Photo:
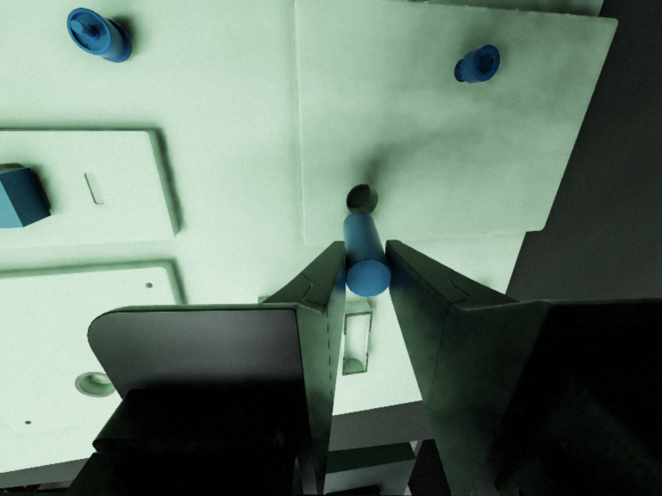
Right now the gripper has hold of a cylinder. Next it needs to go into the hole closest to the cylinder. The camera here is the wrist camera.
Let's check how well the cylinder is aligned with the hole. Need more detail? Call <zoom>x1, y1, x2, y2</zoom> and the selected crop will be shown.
<zoom>300, 140, 440, 280</zoom>
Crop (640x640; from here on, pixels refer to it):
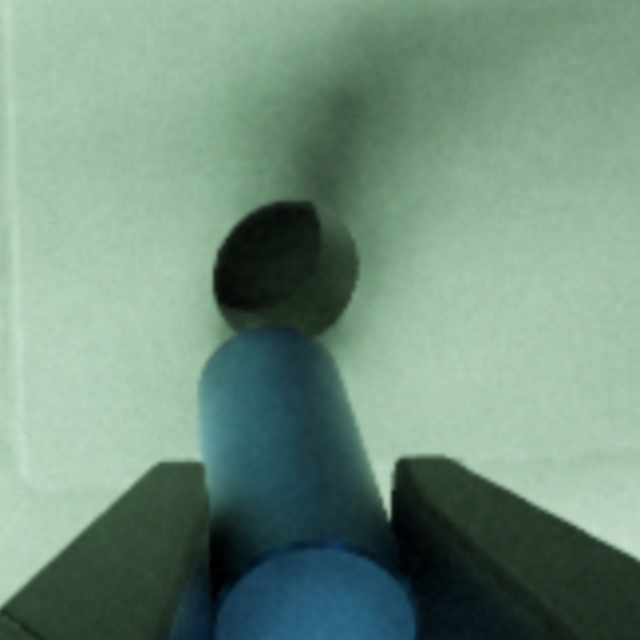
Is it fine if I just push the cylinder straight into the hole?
No. Swing the cylinder's back end 12 deg to the right, pivoting on its leading end. Shift the cylinder 3.8 mm to the right and 10.9 mm toward the top of the picture. Then guide it straight in.
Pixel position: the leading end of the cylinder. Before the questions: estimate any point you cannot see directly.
(269, 393)
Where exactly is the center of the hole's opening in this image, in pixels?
(286, 275)
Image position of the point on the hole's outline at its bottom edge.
(283, 346)
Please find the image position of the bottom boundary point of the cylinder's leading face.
(266, 460)
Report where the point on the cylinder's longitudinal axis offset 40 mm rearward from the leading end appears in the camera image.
(302, 572)
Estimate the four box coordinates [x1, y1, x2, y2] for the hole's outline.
[214, 200, 358, 346]
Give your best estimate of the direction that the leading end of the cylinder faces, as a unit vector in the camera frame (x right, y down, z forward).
[0.02, -0.44, 0.90]
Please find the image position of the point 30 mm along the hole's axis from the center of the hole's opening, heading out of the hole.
(379, 364)
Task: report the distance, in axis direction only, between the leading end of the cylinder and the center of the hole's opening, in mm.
8.1 mm
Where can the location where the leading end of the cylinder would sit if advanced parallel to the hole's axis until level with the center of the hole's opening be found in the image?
(250, 368)
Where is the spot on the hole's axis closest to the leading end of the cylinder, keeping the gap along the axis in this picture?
(308, 296)
